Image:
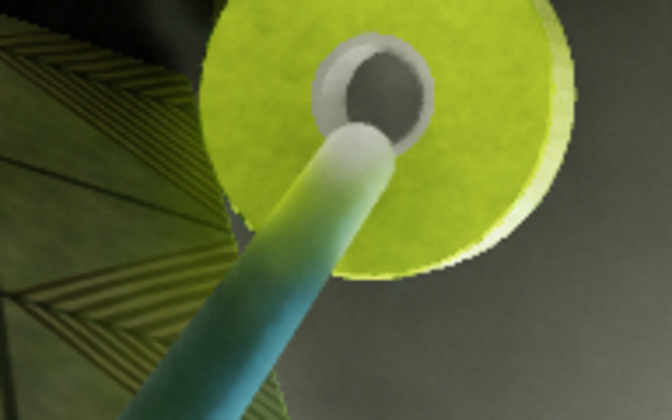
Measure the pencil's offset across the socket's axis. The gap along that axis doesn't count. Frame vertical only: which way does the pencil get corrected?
Toward the top
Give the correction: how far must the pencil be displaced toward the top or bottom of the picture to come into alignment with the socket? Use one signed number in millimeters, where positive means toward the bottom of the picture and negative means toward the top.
-5 mm
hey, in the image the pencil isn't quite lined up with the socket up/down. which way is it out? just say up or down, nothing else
down
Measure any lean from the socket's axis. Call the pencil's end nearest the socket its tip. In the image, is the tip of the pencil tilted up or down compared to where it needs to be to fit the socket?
up
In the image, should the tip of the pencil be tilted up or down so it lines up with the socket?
down
